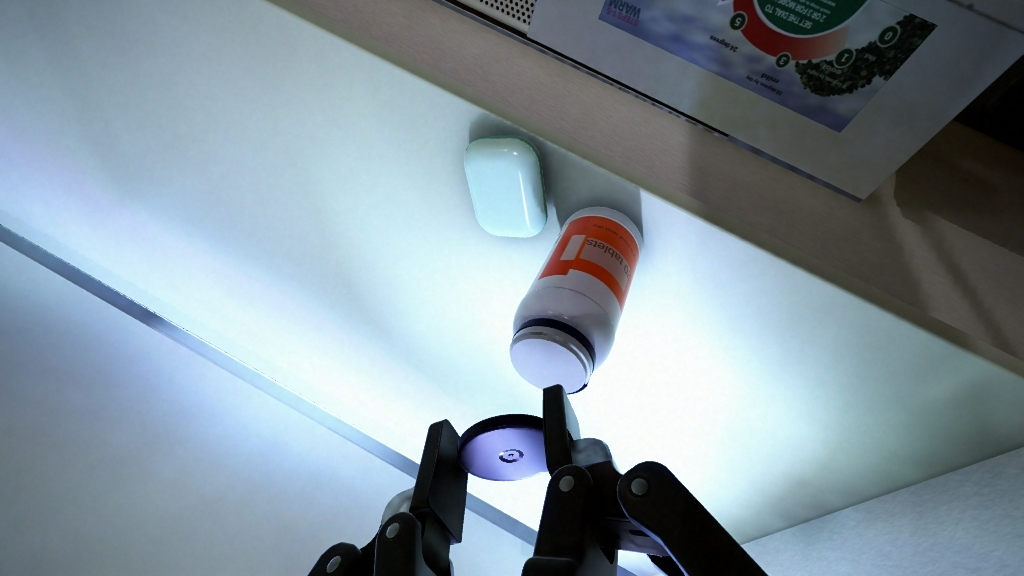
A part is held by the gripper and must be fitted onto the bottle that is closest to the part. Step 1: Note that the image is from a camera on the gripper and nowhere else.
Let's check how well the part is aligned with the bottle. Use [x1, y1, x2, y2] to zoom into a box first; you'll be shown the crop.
[370, 240, 630, 500]
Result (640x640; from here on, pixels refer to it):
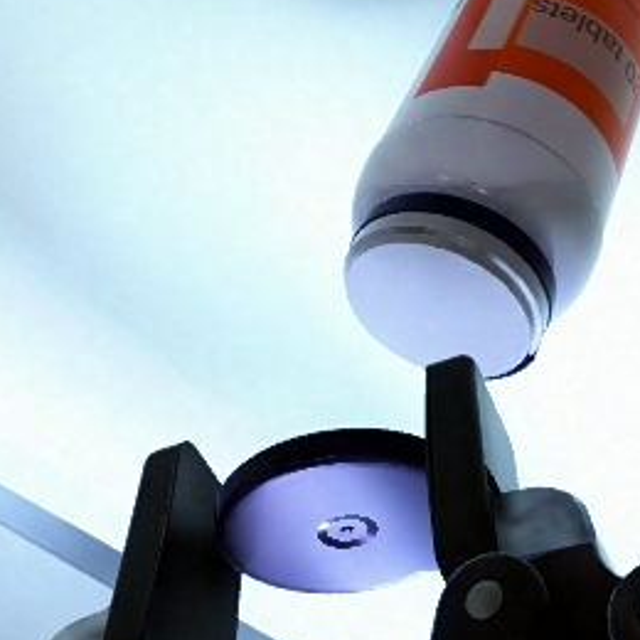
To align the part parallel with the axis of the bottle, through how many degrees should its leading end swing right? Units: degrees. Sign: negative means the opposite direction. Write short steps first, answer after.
Leading end at (348, 503)
10 mm back along its center line: (353, 567)
If it were straight, that would be at (321, 563)
The difference has a component of 30.6 px right
At about 7.13 px/mm, that's 30.6 / 7.13 = 4.3 mm
Its back end leans asin(4.3 / 10) = 25° that way, so its leading end points left
So: 25
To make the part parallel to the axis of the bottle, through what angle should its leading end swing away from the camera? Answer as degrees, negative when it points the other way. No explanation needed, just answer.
-7
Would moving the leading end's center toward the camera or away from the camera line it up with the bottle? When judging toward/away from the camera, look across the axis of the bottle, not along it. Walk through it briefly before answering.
Leading end at (348, 503), bottle at (434, 314)
Gap along the axis ≈ 41.8 mm
Pushed straight on, it lands at (438, 299)
Its miss has a component of 14.8 px toward the camera
Scale that way ≈ 3.49 px/mm
Offset = 14.8 / 3.49 = 4.2 mm
So: Away
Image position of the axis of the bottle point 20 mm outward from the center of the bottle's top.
(395, 403)
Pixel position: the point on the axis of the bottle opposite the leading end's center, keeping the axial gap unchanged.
(346, 516)
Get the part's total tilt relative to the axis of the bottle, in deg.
26
